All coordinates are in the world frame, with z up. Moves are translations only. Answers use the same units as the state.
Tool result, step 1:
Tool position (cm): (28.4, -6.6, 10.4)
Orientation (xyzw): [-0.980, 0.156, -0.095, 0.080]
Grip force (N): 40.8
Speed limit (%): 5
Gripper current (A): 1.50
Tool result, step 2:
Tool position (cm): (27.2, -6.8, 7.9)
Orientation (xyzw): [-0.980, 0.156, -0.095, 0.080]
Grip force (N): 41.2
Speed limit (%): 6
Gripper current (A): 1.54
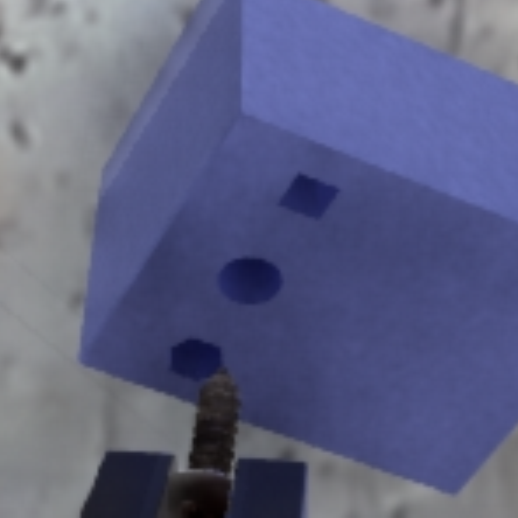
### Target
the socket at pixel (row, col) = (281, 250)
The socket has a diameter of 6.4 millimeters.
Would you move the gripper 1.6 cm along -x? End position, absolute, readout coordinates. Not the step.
(25.6, -6.8, 7.9)
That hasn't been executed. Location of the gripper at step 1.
(28.4, -6.6, 10.4)
